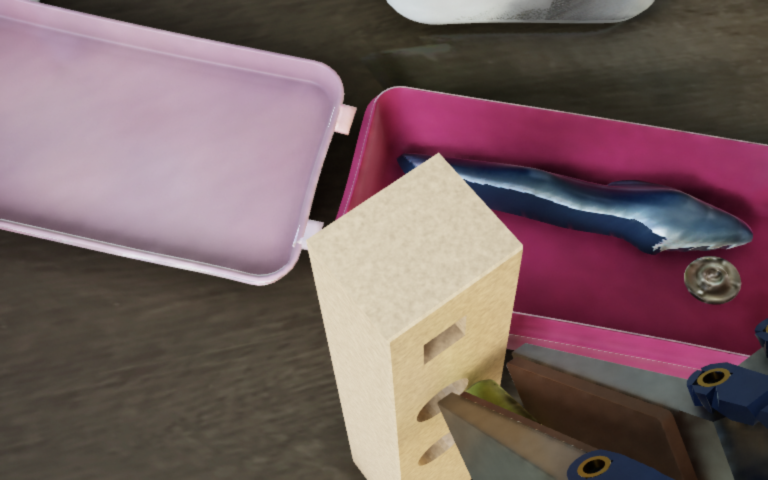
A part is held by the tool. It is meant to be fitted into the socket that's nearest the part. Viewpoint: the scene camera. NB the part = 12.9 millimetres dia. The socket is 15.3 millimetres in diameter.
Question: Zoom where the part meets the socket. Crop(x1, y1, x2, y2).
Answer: crop(390, 290, 570, 470)
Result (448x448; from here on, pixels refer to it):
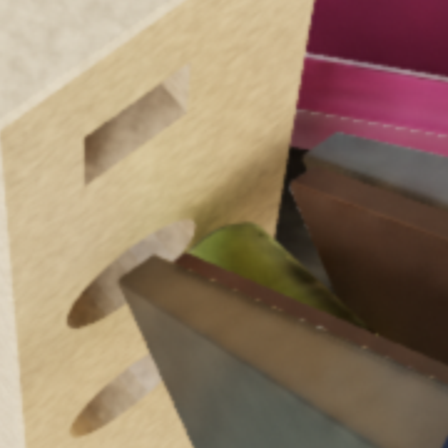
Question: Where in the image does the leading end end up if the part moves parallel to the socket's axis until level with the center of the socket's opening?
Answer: (195, 251)
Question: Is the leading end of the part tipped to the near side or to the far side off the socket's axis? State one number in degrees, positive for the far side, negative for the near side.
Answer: 15
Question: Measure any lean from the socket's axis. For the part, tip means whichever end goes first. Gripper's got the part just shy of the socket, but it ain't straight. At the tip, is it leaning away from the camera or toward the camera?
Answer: Away
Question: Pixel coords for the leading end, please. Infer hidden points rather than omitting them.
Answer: (210, 269)
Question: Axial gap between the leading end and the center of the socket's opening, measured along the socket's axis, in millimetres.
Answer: 2.3 mm
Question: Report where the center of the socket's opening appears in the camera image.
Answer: (131, 274)
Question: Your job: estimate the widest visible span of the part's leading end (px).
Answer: 132 px
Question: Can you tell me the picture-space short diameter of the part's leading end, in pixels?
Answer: 65 px
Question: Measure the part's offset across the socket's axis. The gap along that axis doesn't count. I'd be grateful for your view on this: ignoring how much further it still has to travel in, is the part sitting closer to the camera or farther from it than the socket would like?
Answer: farther
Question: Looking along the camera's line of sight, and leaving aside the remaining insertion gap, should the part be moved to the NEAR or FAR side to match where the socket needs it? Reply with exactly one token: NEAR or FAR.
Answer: NEAR
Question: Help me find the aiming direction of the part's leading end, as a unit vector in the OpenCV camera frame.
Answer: [-0.58, -0.53, 0.61]
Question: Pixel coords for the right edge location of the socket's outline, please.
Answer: (195, 221)
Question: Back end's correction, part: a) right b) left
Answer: b
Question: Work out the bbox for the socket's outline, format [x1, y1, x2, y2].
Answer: [66, 220, 195, 328]
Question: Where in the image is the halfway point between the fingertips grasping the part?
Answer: (291, 308)
